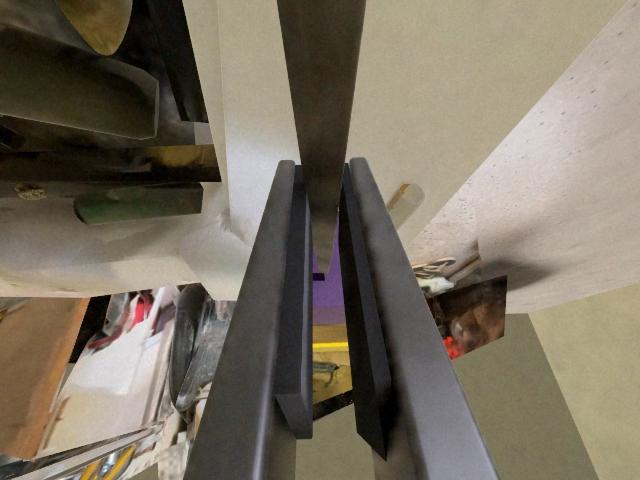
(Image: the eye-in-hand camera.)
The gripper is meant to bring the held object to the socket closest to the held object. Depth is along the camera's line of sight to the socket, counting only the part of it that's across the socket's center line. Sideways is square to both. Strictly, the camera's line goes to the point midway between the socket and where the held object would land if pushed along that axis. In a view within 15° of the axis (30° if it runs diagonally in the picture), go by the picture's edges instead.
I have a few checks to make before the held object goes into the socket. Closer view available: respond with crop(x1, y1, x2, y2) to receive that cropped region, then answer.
crop(270, 220, 370, 320)
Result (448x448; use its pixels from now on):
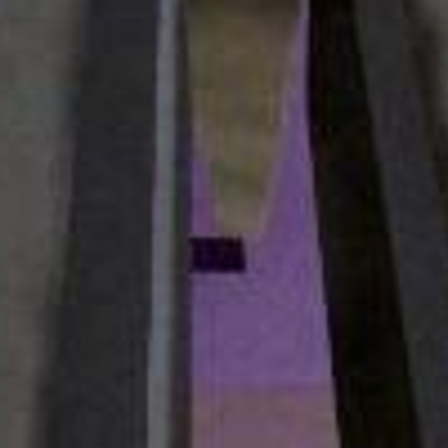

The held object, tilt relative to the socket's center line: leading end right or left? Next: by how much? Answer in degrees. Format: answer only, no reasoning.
right, 5 degrees

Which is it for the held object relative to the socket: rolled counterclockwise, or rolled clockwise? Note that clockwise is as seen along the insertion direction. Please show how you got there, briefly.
Across its leading end, its midline runs from (219, 226) to (262, 232)
Matched to the socket, that would run from (219, 230) to (262, 228)
So it's rolled about 11° clockwise
Final answer: clockwise

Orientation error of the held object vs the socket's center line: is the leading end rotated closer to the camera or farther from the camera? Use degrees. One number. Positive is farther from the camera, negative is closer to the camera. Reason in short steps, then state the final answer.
Leading end at (240, 229)
50 mm back along its center line: (241, 146)
If it were straight, that would be at (342, 48)
The difference has a component of 121.5 px closer to the camera
At about 8.29 px/mm, that's 121.5 / 8.29 = 14.7 mm
Its back end leans asin(14.7 / 50) = 17° that way, so its leading end points farther from the camera
Final answer: 17
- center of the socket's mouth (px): (211, 254)
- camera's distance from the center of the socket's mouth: 17.7 cm
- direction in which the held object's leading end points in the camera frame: [0.01, 0.28, 0.96]
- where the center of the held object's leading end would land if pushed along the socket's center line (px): (225, 257)
